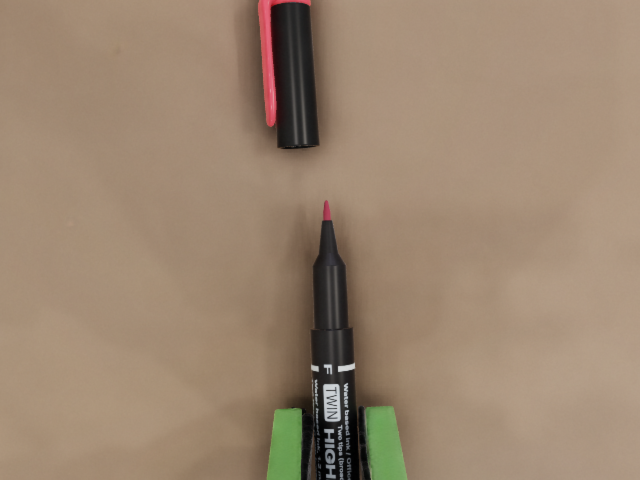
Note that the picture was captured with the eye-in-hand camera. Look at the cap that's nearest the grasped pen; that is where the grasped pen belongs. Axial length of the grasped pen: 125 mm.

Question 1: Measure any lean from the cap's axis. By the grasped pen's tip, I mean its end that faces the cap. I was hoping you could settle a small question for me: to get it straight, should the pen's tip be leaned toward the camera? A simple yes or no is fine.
Yes
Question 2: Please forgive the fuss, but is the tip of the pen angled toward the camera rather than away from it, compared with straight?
No
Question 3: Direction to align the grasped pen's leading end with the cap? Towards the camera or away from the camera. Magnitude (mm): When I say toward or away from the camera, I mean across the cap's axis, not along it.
Unclear from this view: probably between 6 mm towards and 8 mm away. I'd look again from closer, or from another side.
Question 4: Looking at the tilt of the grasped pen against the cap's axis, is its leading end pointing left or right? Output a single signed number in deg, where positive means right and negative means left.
1.2
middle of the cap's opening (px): (298, 147)
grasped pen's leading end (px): (326, 200)
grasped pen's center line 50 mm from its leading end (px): (334, 402)
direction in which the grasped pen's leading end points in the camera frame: [-0.04, -1.00, 0.03]
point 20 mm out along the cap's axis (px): (303, 226)
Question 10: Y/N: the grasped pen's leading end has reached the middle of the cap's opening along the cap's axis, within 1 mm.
no
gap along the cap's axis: 14 mm
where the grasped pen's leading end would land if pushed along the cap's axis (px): (323, 144)
